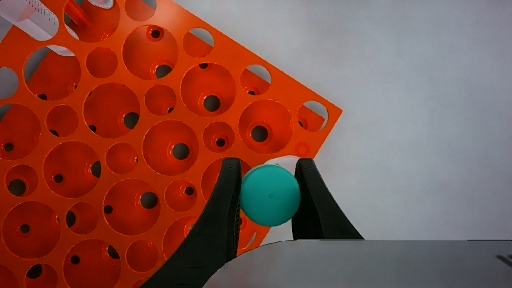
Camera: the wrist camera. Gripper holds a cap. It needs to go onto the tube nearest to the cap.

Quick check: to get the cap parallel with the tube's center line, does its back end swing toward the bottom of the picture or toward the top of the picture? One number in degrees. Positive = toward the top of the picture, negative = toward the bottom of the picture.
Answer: 0
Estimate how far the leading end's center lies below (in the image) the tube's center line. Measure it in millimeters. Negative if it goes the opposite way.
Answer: 6
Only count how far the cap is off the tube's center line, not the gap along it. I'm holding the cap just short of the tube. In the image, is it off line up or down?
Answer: down
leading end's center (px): x=268, y=194
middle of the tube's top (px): x=290, y=176
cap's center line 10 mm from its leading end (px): x=270, y=195
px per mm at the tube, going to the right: 2.6
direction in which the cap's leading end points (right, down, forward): [-0.04, 0.06, 1.00]
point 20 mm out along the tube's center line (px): x=298, y=178
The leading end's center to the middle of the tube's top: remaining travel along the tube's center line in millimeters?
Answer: Unclear from nearly end-on: about 9 to 27 mm. A side view would settle it.
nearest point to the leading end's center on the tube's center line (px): x=297, y=177
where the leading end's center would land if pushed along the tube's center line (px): x=264, y=191
